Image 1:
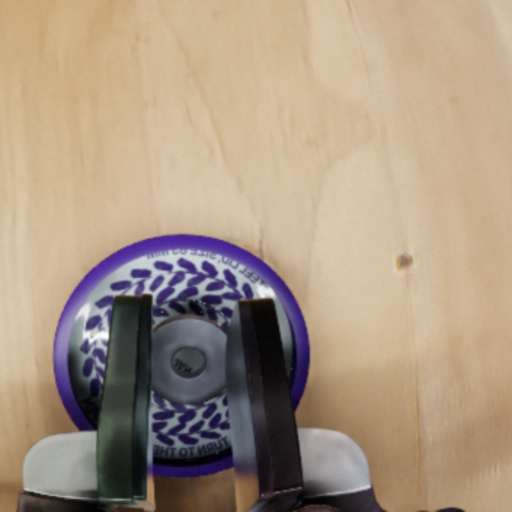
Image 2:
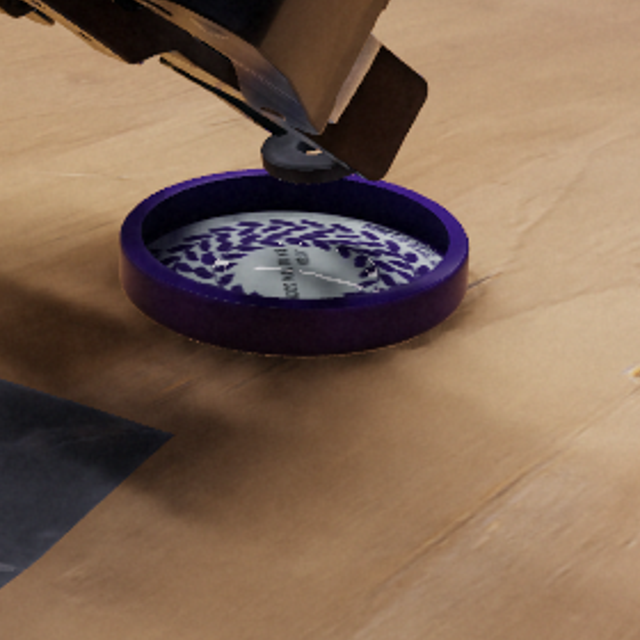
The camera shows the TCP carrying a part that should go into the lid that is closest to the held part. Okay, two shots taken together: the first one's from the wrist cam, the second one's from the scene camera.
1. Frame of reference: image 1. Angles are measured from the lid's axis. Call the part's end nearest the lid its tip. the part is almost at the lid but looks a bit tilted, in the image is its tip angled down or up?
its tip is angled up.

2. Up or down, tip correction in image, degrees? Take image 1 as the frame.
Down 9.1°

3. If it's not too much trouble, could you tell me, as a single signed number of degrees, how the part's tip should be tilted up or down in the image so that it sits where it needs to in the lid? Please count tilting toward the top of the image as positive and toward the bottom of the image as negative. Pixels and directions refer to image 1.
-9.1°

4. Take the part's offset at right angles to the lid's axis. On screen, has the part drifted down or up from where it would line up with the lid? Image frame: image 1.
Up

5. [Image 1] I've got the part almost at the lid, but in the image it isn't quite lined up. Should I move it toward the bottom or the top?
bottom
